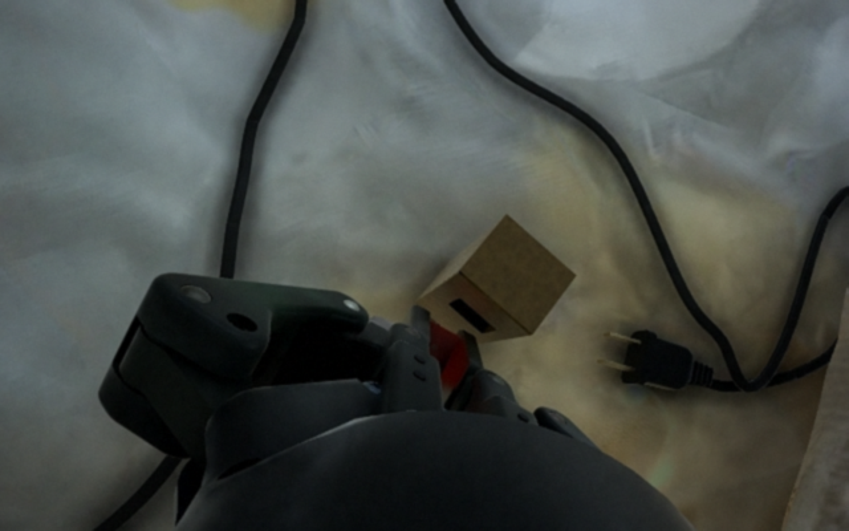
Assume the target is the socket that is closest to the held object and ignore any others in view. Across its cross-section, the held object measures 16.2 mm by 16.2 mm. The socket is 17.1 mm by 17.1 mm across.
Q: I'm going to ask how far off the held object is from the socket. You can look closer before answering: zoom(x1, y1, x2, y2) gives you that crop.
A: zoom(410, 240, 550, 380)
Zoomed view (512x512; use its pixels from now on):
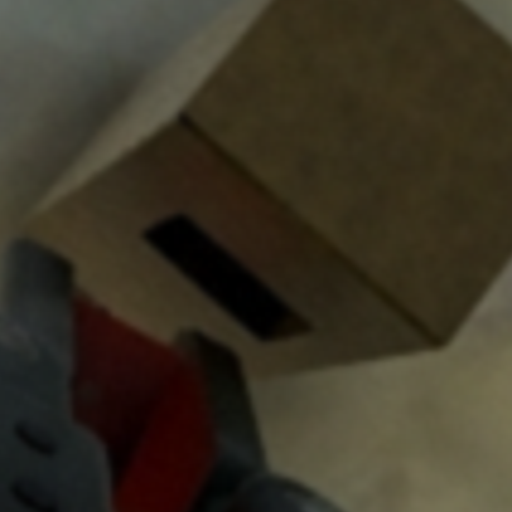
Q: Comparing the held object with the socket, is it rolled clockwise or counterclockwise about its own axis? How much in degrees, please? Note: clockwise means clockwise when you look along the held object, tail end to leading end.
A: counterclockwise, 0.5 deg
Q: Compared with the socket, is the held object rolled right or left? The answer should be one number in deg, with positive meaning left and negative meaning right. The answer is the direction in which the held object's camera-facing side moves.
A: 0.5
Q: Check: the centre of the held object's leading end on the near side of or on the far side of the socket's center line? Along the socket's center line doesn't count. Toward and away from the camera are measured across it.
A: far side
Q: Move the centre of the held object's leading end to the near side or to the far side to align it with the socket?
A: near side
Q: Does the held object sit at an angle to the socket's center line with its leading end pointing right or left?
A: left
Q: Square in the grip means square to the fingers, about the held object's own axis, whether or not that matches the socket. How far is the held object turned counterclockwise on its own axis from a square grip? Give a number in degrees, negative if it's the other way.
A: 0.8
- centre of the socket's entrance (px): (223,280)
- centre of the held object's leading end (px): (106,327)
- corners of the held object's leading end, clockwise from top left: (21,299), (53,278), (197,358), (154,372)
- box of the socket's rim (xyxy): [137, 210, 317, 343]
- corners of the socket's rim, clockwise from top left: (137,233), (181,210), (317,330), (262,343)
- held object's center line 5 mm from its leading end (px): (84,372)
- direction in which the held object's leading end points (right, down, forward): [0.45, -0.84, 0.30]
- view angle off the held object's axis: 78.3 deg
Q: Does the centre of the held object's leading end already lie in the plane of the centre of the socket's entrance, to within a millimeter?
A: no
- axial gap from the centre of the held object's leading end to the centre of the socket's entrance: 9.8 mm
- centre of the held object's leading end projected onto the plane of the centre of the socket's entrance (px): (165,254)
